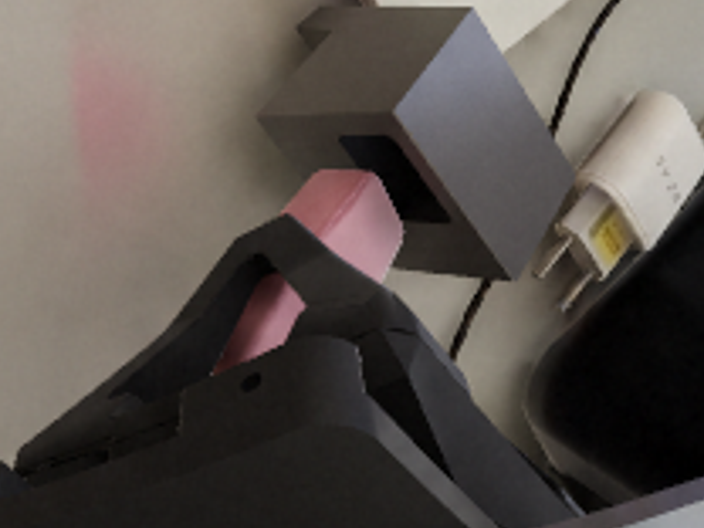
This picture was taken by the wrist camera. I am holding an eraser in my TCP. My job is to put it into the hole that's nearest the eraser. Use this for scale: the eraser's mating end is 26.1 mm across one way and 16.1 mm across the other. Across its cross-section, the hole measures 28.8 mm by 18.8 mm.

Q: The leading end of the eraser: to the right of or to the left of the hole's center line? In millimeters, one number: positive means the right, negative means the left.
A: -3.4
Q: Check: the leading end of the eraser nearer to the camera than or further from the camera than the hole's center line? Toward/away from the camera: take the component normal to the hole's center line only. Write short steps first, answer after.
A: Leading end at (365, 195), hole at (395, 180)
Gap along the axis ≈ 3.7 mm
Pushed straight in, it lands at (373, 184)
Its miss has a component of 16.1 px further from the camera
Scale that way ≈ 2.0 px/mm
Offset = 16.1 / 2.0 = 8.0 mm
Answer: further
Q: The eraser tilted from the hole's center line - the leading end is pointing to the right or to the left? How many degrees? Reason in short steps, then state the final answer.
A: Leading end at (365, 195)
30 mm back along its center line: (303, 292)
If it were straight, that would be at (290, 291)
The difference has a component of 10.9 px to the right
At about 4.66 px/mm, that's 10.9 / 4.66 = 2.3 mm
Its back end leans asin(2.3 / 30) = 4° that way, so its leading end points to the left
Answer: left, 4°
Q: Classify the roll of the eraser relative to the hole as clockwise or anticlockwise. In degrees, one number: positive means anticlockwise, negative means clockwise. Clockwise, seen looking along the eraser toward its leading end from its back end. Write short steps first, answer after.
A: Across its leading end, its midline runs from (338, 194) to (393, 197)
Matched to the hole, that would run from (341, 198) to (390, 193)
So it's rolled about 10° clockwise
Answer: -10
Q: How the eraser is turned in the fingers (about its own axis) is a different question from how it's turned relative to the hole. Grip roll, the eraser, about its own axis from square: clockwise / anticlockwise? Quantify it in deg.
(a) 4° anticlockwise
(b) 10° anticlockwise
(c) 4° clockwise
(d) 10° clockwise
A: d
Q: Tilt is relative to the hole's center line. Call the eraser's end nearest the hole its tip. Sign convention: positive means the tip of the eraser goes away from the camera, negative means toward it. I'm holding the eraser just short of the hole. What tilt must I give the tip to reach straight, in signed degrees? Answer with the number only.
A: -7
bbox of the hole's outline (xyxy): [334, 134, 456, 224]
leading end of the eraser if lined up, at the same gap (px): (386, 192)
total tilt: 9°
